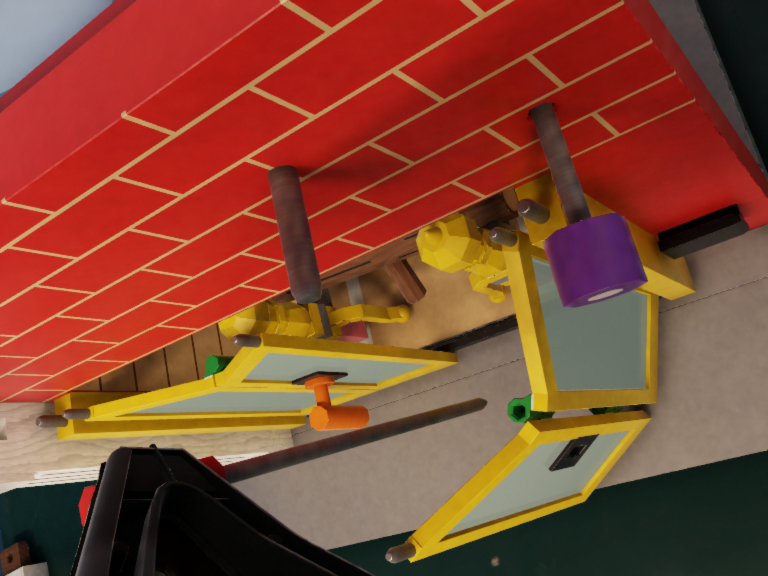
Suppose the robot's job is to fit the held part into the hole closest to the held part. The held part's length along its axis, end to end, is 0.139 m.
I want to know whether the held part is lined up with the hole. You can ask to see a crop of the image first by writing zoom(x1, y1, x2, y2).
zoom(430, 330, 580, 480)
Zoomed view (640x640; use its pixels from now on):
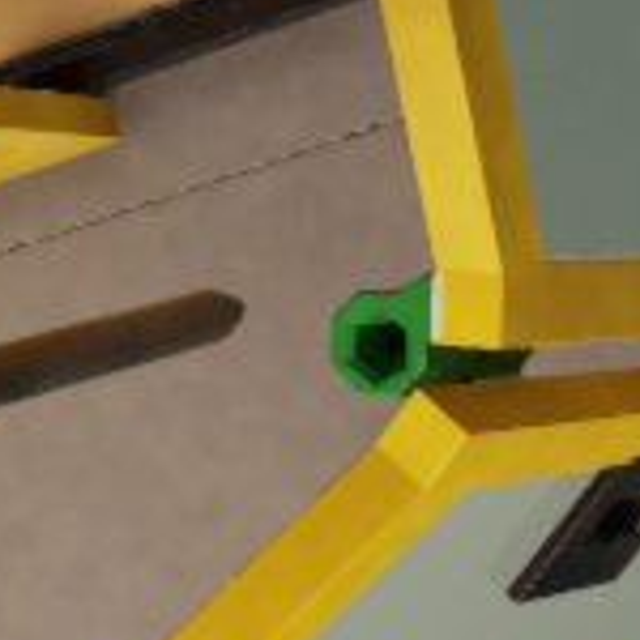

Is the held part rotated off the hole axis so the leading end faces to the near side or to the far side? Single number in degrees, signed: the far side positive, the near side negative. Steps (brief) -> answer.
If it were straight, the held part would be seen about 27° from end-on
It's seen about 31° from end-on
Its tail end leans 31 - 27 = 4° to the far side, so its leading end points to the near side
Answer: -4

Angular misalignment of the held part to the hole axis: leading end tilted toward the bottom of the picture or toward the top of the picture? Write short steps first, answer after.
Leading end at [237, 308]
20 mm back along its center line: [96, 348]
If it were straight, that would be at [106, 310]
The difference has a component of 37.7 px toward the bottom of the picture
At about 14.52 px/mm, that's 37.7 / 14.52 = 2.6 mm
Its tail end leans asin(2.6 / 20) = 7° that way, so its leading end points toward the top of the picture
Answer: Up

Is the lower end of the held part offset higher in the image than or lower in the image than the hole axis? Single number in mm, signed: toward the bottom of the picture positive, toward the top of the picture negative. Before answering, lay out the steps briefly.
Leading end at [237, 308], hole at [376, 344]
Gap along the axis ≈ 33.7 mm
Pushed straight in, it lands at [421, 306]
Its miss has a component of 36.4 px toward the top of the picture
Scale that way ≈ 12.16 px/mm
Offset = 36.4 / 12.16 = 3.0 mm
Answer: -3.0

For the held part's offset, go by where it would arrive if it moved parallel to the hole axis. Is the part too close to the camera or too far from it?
Too close

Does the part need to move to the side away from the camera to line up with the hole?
Yes
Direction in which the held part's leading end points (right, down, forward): [0.60, -0.02, 0.80]
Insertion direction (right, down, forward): [0.56, 0.12, 0.82]
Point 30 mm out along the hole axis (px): [211, 349]
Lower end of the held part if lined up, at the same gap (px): [188, 350]
